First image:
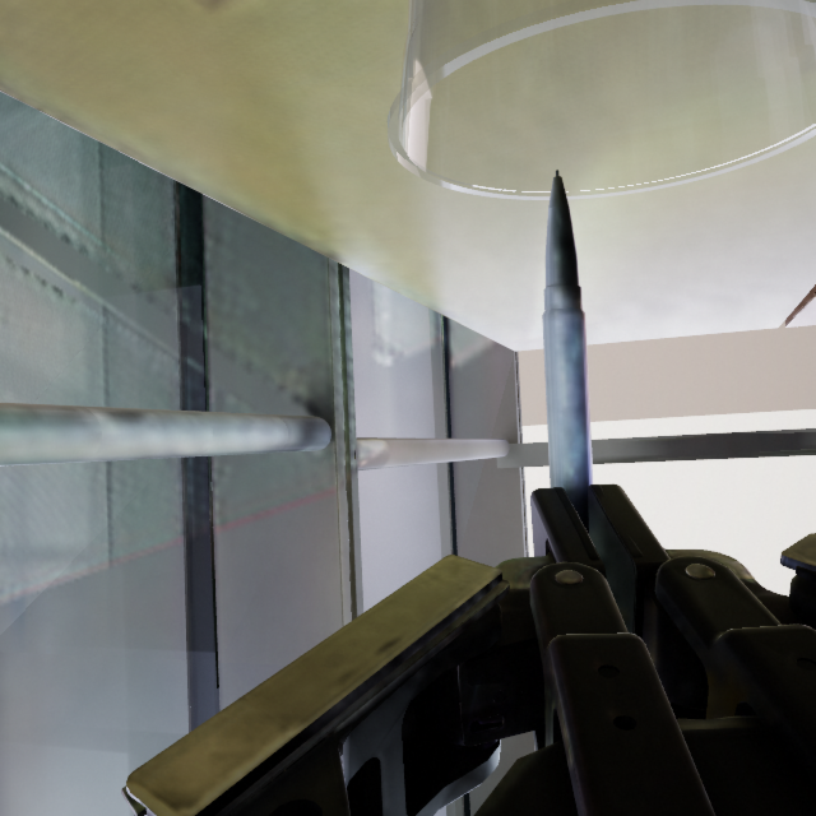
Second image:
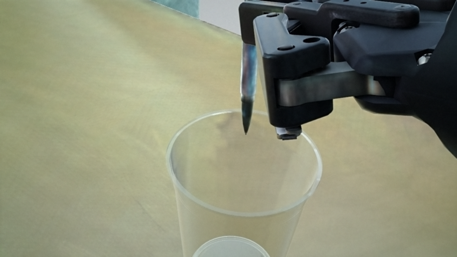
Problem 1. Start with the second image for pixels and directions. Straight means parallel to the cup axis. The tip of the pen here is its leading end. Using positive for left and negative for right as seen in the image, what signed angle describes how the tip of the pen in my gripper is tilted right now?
-2°
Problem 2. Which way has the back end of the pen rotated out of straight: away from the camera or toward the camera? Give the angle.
Away from the camera, 3°
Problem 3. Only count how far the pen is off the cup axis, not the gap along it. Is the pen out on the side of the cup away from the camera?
Yes
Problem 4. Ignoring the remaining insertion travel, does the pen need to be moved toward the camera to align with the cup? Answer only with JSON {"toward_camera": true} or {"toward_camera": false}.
{"toward_camera": true}
